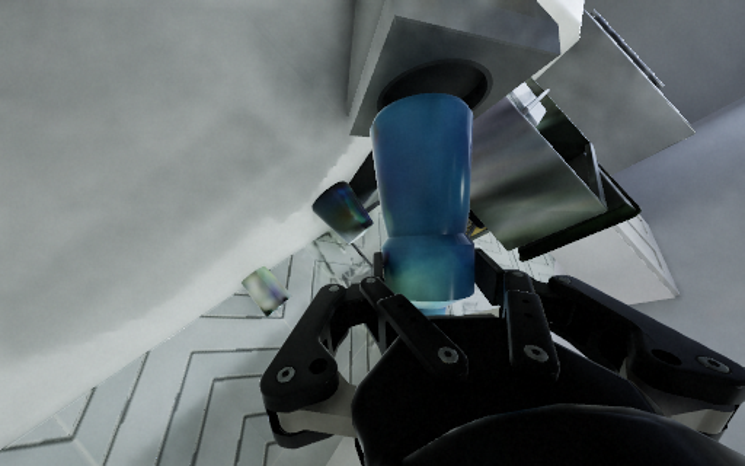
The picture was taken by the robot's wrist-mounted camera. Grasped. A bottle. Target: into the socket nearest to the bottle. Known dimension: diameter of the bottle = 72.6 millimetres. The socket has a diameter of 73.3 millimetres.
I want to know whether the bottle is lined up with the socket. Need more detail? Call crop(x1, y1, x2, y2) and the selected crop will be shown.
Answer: crop(210, 0, 580, 370)
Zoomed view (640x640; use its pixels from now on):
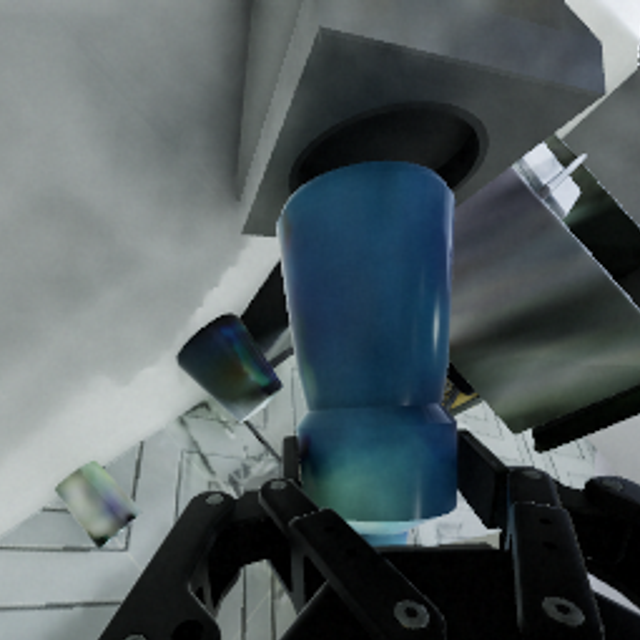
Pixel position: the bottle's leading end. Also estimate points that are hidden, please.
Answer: x=361, y=211
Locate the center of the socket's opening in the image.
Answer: x=382, y=176
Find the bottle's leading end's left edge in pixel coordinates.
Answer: x=283, y=225
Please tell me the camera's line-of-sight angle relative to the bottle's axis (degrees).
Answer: 63°
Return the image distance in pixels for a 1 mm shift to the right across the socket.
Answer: 2.5
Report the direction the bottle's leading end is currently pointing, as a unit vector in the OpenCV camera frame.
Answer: [-0.05, -1.00, 0.03]
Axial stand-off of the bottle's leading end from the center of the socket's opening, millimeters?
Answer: 13.8 mm
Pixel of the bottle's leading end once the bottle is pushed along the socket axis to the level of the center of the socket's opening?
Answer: x=359, y=179
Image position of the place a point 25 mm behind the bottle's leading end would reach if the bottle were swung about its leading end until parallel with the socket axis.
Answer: x=364, y=269
